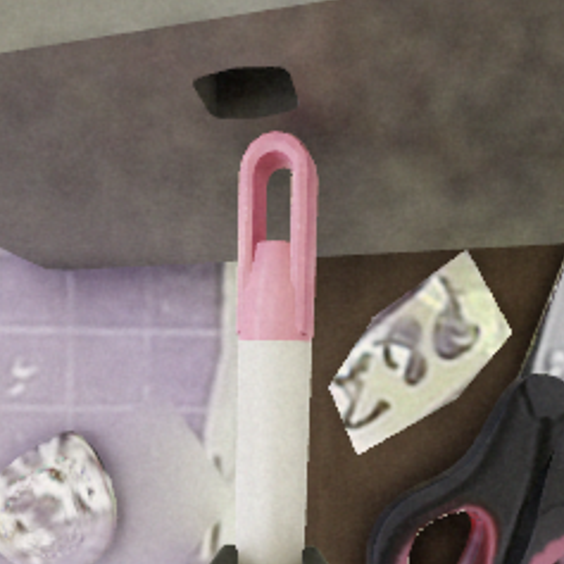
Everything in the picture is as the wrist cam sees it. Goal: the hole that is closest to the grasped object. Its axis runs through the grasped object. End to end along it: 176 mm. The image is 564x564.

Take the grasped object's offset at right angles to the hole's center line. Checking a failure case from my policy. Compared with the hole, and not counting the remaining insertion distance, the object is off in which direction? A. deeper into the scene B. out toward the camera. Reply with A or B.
A
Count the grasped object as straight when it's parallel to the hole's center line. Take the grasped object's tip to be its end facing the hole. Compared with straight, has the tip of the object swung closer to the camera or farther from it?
closer
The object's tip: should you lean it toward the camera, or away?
away
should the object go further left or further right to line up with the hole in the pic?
further left
